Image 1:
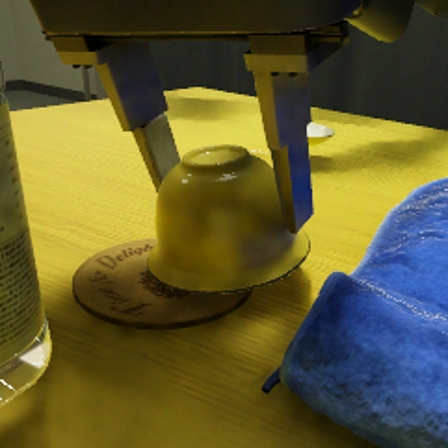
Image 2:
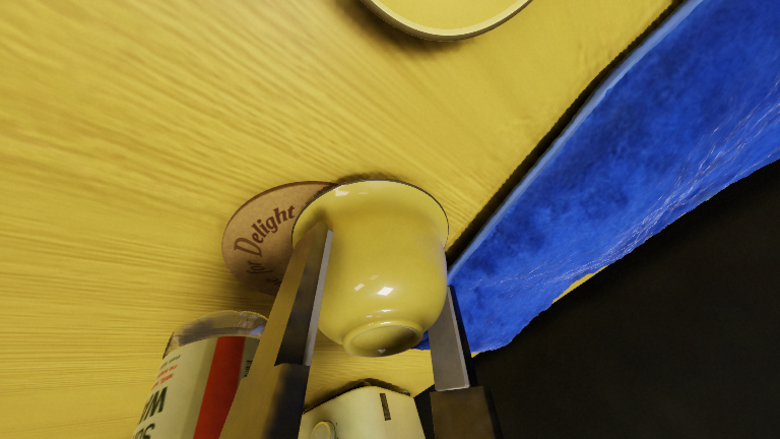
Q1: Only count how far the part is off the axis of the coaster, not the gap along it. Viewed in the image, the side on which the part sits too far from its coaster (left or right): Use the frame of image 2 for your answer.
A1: Right
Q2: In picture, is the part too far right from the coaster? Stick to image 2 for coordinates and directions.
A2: Yes
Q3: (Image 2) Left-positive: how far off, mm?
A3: -34 mm
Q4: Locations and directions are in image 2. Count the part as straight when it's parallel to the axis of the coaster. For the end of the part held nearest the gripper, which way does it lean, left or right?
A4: left
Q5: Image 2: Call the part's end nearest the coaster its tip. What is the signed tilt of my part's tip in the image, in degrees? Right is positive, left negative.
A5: 9.1°
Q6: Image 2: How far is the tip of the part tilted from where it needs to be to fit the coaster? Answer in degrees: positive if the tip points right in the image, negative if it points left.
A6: +9.1°
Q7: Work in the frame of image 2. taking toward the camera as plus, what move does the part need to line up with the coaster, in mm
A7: -7 mm
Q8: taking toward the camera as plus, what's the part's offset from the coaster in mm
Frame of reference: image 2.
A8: +7 mm
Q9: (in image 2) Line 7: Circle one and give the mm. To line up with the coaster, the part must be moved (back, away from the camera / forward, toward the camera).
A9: Back, away from the camera, 7 mm
